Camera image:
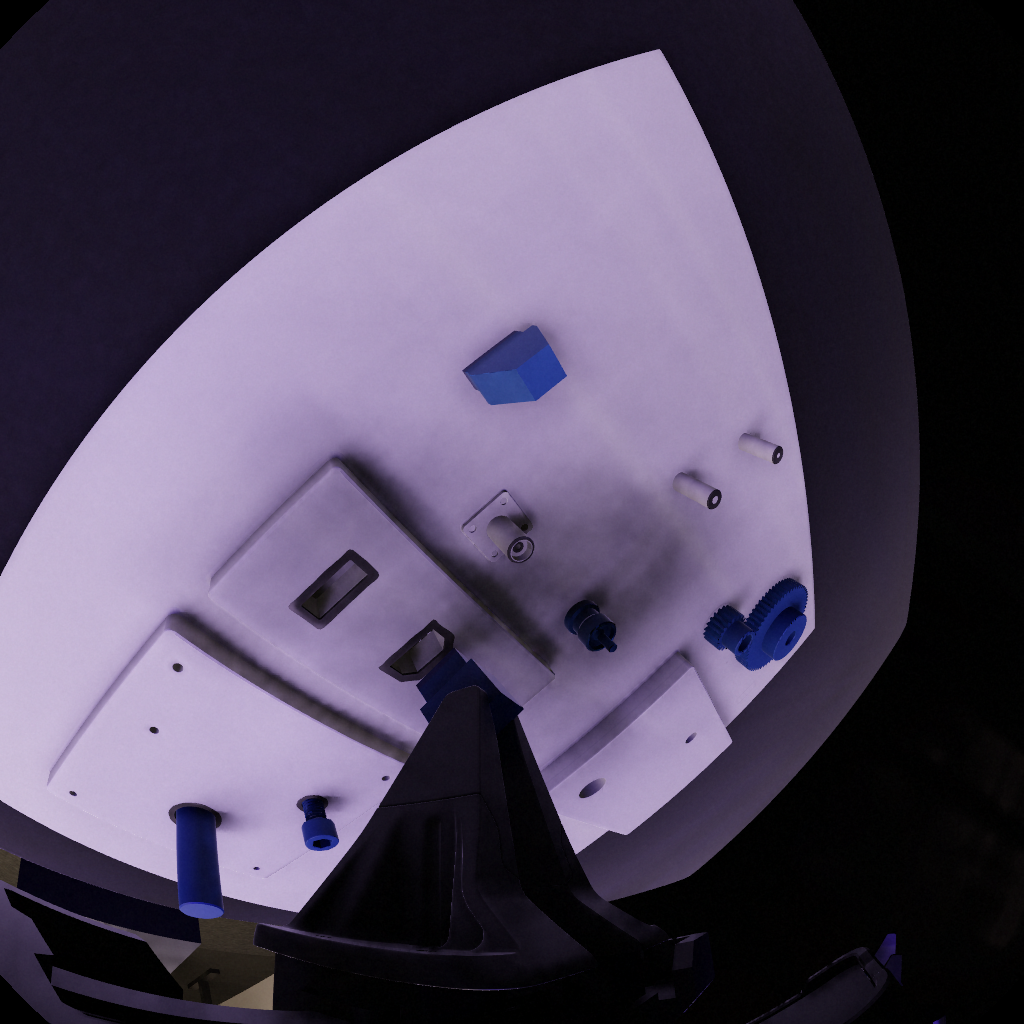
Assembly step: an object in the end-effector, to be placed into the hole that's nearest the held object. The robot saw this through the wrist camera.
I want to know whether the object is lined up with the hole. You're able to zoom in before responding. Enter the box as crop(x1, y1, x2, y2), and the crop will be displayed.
crop(340, 580, 500, 740)
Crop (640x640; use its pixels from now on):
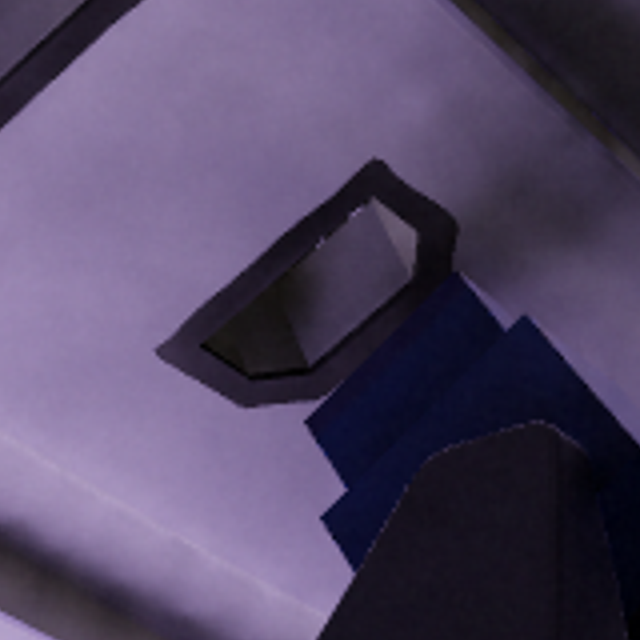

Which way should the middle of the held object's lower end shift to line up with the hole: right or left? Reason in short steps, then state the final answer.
Leading end at (411, 369), hole at (325, 300)
Gap along the axis ≈ 8.5 mm
Pushed straight in, it lands at (375, 300)
Its miss has a component of 45.2 px right
Scale that way ≈ 12.66 px/mm
Offset = 45.2 / 12.66 = 3.6 mm
So: left

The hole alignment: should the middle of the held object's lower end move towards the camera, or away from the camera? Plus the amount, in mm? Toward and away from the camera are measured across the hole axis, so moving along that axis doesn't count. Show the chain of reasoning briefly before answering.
Leading end at (411, 369), hole at (325, 300)
Gap along the axis ≈ 8.5 mm
Pushed straight in, it lands at (375, 300)
Its miss has a component of 21.7 px away from the camera
Scale that way ≈ 9.23 px/mm
Offset = 21.7 / 9.23 = 2.4 mm
So: towards, 2.4 mm

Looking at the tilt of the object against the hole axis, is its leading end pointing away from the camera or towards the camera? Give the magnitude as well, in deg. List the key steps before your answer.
If it were straight, the object would be seen about 46° from end-on
It's seen about 44° from end-on
Its tail end leans 46 - 44 = 2° towards the camera, so its leading end points away from the camera
So: away, 2 degrees

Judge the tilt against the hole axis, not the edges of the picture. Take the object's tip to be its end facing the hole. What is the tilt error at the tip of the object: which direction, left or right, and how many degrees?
Left, 6°

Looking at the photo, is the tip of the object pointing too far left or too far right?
It's pointing too far left.

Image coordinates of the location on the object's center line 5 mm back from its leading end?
(439, 407)

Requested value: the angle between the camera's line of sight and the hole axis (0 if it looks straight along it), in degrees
43 degrees

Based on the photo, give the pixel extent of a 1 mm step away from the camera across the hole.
9.3

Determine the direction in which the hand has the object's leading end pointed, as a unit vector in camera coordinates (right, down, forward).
[-0.52, -0.31, 0.80]

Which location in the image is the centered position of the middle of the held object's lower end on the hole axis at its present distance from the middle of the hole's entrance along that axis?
(358, 370)

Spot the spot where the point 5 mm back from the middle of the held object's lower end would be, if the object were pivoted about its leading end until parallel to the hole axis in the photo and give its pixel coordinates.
(433, 413)
